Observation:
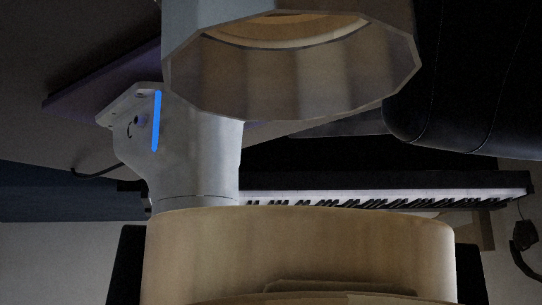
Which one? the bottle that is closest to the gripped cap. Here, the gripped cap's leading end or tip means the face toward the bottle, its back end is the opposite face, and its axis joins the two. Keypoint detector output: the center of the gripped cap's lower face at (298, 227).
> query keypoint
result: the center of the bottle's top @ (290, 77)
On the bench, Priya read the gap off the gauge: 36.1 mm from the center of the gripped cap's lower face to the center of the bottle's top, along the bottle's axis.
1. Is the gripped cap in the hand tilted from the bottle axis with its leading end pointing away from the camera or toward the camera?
toward
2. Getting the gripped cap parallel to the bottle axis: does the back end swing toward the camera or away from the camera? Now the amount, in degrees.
toward, 2°
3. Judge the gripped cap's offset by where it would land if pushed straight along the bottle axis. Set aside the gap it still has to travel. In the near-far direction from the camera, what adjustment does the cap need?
Move it nearer the camera.
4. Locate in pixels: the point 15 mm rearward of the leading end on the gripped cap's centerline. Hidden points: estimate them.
(296, 292)
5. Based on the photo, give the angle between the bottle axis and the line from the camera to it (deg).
66°
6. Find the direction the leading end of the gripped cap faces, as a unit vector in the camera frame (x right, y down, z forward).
[0.04, -0.97, 0.25]
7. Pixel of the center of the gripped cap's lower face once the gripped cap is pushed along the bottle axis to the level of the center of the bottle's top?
(290, 87)
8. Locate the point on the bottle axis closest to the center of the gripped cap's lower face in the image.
(299, 223)
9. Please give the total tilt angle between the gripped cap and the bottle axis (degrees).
5°
